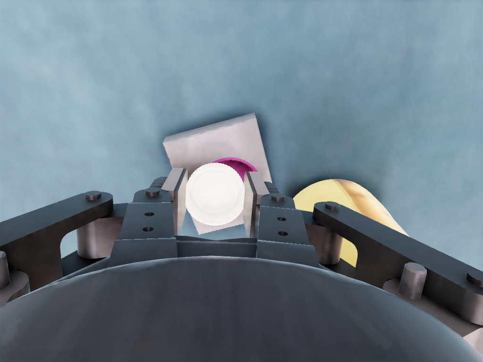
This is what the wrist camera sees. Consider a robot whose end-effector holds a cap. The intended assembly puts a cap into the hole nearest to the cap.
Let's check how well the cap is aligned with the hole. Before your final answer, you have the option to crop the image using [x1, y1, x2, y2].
[120, 90, 290, 260]
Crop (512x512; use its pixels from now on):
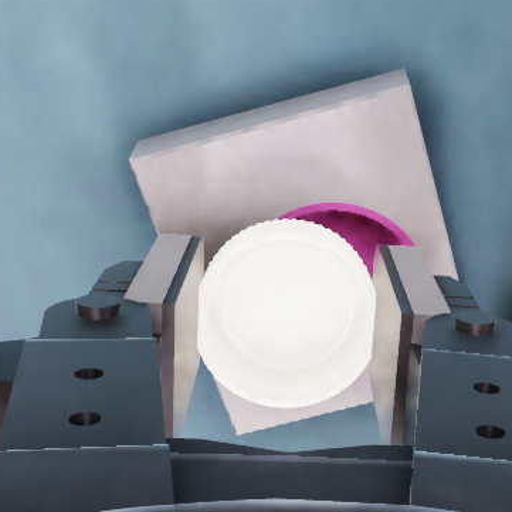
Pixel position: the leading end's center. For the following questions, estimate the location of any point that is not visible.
(287, 300)
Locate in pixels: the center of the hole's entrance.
(332, 291)
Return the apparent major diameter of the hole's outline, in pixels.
174
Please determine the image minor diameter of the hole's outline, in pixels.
154
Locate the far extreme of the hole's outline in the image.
(330, 365)
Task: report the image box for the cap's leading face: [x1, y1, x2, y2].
[201, 217, 372, 379]
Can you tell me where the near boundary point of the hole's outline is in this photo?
(334, 210)
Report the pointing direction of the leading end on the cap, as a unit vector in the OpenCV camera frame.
[-0.07, -0.29, 0.95]
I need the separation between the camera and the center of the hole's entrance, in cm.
17.4 cm
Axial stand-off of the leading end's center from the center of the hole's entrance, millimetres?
7 mm
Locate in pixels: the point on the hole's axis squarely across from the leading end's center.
(332, 310)
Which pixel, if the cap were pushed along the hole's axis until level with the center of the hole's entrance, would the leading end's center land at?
(288, 281)
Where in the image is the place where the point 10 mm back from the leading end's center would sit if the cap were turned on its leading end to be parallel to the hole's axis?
(285, 329)
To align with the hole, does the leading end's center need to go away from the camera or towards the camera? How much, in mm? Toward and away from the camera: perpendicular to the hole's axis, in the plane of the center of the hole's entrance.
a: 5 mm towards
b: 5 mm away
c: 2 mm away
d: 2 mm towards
c
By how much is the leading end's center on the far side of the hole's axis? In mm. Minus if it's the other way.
-2
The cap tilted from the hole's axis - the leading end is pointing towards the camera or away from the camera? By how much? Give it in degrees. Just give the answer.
9 degrees away
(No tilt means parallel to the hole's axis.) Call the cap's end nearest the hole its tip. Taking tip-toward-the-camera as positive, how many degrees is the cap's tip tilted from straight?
-9 degrees
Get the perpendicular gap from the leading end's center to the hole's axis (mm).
8
